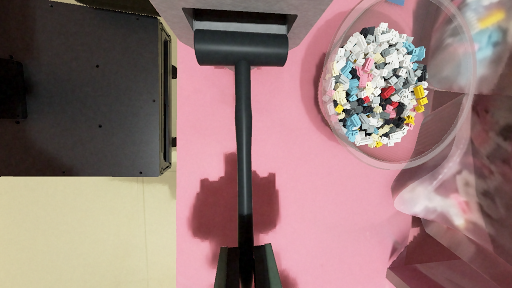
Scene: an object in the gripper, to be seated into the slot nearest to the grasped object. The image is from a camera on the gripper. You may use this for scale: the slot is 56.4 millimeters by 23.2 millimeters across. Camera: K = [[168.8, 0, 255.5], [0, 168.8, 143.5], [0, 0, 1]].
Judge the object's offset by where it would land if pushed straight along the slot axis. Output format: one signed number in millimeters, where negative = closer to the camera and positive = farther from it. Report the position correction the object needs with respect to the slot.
-7.1
